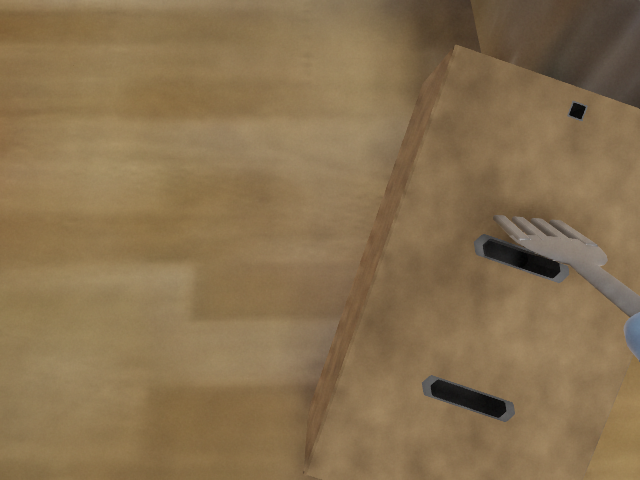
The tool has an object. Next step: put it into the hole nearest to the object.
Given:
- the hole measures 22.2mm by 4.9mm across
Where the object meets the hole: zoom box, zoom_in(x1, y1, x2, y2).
zoom_in(400, 160, 640, 400)
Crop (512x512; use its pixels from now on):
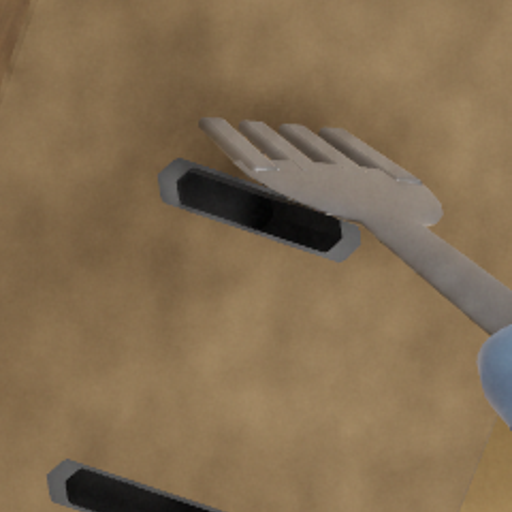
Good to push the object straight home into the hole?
Not yet. Swing the object's back end 14° toward the top of the picture, pivoting on its leading end. Twist it 14° clockwise, as seen from its back end. Move the object 10 mm toward the bottom of the picture and 2 mm to the far side. Then slide it straight in.
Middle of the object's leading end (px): (270, 127)
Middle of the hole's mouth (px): (259, 210)
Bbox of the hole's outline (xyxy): [176, 169, 341, 250]
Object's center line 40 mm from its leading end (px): (434, 260)
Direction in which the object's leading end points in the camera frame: [0.06, -0.32, 0.95]
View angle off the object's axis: 25°
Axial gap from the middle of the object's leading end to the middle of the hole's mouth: 3 mm
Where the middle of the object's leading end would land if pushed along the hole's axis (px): (260, 126)
